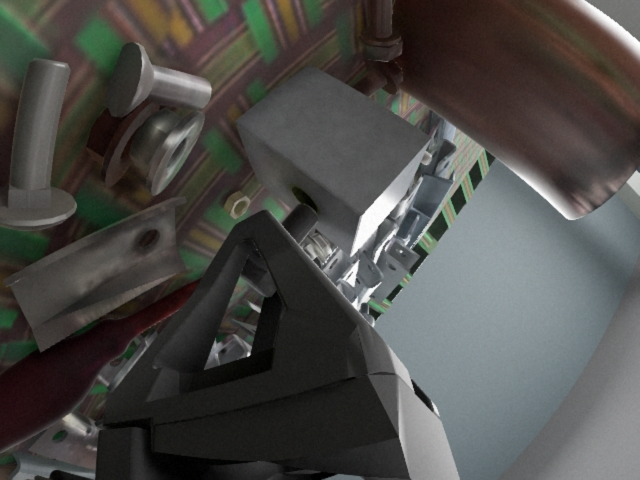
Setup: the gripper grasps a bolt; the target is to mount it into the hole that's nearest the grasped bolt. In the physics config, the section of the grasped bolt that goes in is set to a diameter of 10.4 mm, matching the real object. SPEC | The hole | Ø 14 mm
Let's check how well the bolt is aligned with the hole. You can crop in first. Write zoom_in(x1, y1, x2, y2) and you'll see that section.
zoom_in(210, 170, 370, 330)
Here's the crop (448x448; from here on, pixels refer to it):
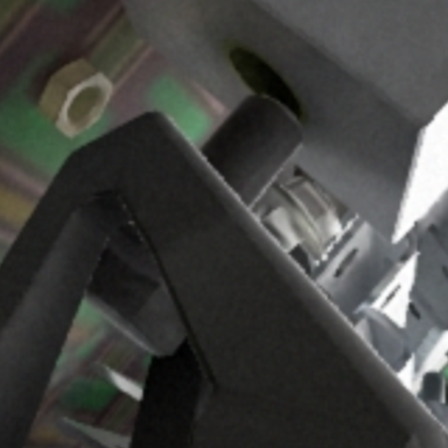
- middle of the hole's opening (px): [264, 83]
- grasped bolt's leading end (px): [278, 114]
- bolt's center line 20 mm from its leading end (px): [187, 224]
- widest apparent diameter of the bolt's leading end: 75 px
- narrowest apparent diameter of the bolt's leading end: 25 px
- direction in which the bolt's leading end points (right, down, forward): [0.59, -0.75, 0.30]
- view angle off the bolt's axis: 70 deg
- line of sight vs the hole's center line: 73 deg
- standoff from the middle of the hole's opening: 2.0 mm
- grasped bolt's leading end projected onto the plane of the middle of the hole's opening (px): [287, 104]
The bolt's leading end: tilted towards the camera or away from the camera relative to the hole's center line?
away
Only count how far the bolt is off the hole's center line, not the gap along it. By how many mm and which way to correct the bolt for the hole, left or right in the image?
4.4 mm left
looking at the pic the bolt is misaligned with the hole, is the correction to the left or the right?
to the left
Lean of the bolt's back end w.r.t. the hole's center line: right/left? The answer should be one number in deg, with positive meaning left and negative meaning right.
-4
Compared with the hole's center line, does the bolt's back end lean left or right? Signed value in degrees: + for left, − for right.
-4
